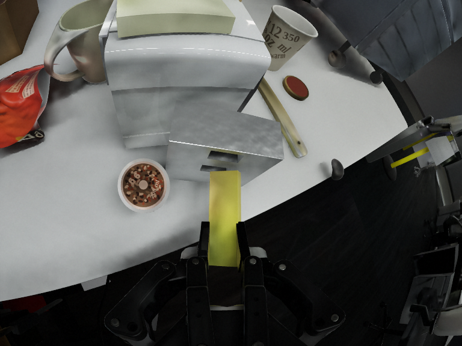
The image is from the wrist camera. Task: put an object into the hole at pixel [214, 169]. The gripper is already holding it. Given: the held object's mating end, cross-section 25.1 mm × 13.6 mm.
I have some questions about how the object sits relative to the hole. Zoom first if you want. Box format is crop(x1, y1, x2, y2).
crop(150, 150, 290, 290)
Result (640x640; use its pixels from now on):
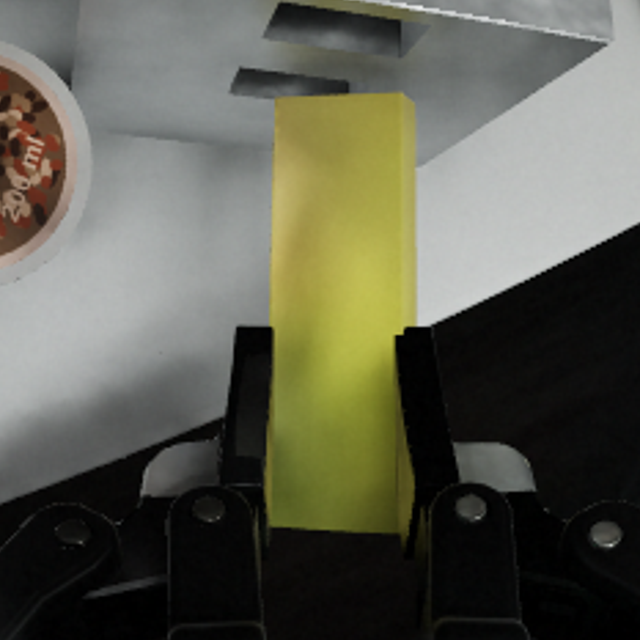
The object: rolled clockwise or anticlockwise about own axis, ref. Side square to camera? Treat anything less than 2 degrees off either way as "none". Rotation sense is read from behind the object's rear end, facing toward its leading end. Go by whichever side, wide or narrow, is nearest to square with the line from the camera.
anticlockwise
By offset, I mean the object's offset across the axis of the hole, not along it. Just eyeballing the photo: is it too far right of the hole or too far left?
It's too far right.
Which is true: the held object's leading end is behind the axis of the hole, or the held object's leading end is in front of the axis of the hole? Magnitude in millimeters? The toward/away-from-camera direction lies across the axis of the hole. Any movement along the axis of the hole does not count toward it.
in front, 9 mm
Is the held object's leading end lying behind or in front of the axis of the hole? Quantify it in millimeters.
in front, 9 mm
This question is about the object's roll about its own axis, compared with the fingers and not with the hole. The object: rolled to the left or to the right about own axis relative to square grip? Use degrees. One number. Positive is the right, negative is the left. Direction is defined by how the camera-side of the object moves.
-15
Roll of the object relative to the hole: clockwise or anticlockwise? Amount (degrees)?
anticlockwise, 31 degrees
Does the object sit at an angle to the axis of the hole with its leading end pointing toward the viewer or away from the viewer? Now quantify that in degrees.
toward, 5 degrees
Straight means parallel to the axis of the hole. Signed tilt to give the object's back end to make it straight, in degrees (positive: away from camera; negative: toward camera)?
-5°
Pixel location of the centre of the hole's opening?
(297, 89)
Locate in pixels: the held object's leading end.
(346, 97)
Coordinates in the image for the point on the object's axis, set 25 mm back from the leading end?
(345, 227)
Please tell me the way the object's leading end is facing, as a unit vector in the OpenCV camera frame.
[0.00, -0.97, 0.24]
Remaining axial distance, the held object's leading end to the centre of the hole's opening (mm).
5 mm
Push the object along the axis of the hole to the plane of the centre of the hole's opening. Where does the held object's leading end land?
(346, 75)
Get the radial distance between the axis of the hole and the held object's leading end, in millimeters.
13 mm
